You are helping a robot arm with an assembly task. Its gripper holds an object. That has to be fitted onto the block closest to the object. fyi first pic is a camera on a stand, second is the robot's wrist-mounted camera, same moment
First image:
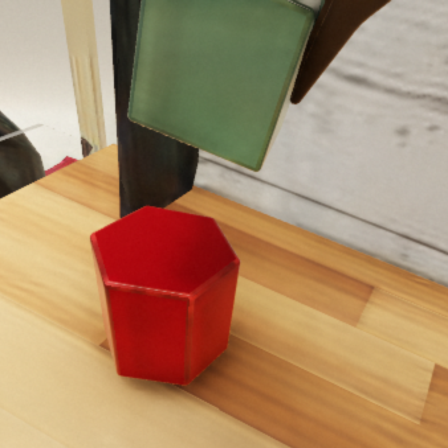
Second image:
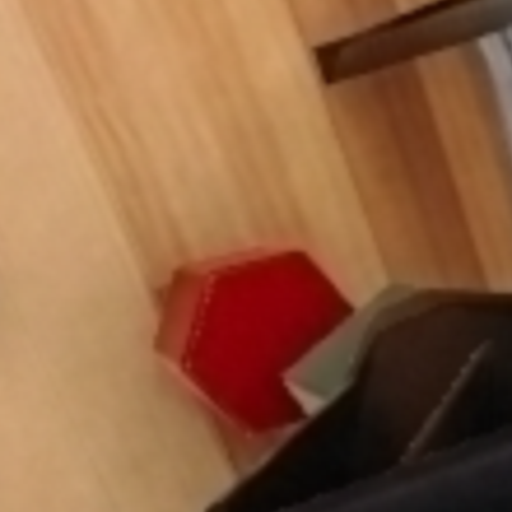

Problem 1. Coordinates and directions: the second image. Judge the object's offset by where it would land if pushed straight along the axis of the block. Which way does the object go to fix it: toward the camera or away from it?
Toward the camera, 10.7 mm.
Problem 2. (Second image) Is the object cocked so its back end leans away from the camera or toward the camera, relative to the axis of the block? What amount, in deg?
10° away
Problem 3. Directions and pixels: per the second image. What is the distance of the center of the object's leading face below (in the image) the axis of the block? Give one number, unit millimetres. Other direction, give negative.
0.7
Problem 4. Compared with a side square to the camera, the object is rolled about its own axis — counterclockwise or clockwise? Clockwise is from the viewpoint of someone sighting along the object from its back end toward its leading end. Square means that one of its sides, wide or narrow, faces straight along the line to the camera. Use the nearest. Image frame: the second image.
Clockwise
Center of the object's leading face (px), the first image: (211, 126)
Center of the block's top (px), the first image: (165, 246)
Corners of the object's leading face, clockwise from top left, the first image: (125, 120), (173, 86), (280, 131), (258, 175)
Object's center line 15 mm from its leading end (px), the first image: (229, 56)
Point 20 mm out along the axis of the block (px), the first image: (164, 181)
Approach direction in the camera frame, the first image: [-0.15, 0.68, 0.72]
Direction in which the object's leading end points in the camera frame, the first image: [-0.31, 0.68, 0.66]
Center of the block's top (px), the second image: (276, 344)
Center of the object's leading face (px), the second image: (374, 384)
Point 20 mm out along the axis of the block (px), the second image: (303, 354)
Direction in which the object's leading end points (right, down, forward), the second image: [-0.51, -0.24, 0.83]
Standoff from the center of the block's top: 33.7 mm
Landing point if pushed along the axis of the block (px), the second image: (318, 363)
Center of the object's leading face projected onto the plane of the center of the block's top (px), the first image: (203, 244)
